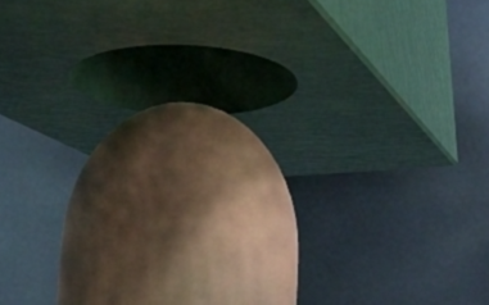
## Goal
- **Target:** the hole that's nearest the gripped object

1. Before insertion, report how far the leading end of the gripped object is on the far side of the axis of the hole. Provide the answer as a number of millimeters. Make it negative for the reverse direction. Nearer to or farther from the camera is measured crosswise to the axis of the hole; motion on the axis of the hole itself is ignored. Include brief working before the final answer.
Leading end at (187, 104), hole at (182, 83)
Gap along the axis ≈ 4.1 mm
Pushed straight in, it lands at (188, 76)
Its miss has a component of 7.4 px to the near side
Scale that way ≈ 2.18 px/mm
Offset = 7.4 / 2.18 = 3.4 mm
Answer: -3.4

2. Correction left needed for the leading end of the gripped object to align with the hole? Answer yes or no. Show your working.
Leading end at (187, 104), hole at (182, 83)
Gap along the axis ≈ 4.1 mm
Pushed straight in, it lands at (188, 76)
Its miss has a component of 5.2 px right
Scale that way ≈ 7.02 px/mm
Offset = 5.2 / 7.02 = 0.7 mm
Answer: yes

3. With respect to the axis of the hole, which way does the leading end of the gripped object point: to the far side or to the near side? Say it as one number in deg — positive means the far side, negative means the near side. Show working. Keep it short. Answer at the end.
If it were straight, the gripped object would be seen about 73° from end-on
It's seen about 77° from end-on
Its tail end leans 77 - 73 = 4° to the far side, so its leading end points to the near side
Answer: -4

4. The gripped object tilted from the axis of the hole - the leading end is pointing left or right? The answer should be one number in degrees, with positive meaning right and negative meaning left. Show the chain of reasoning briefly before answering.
Leading end at (187, 104)
20 mm back along its center line: (178, 252)
If it were straight, that would be at (182, 251)
The difference has a component of 3.7 px left
At about 7.57 px/mm, that's 3.7 / 7.57 = 0.5 mm
Its tail end leans asin(0.5 / 20) = 1° that way, so its leading end points right
Answer: +1

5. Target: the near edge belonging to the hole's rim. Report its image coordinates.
(184, 44)

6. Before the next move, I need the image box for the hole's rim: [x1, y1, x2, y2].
[68, 44, 297, 115]

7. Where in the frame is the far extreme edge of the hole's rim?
(182, 115)

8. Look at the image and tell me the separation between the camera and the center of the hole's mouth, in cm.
14.3 cm

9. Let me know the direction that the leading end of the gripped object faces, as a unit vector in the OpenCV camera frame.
[0.06, -0.94, 0.33]

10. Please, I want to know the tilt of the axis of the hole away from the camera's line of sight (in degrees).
72°
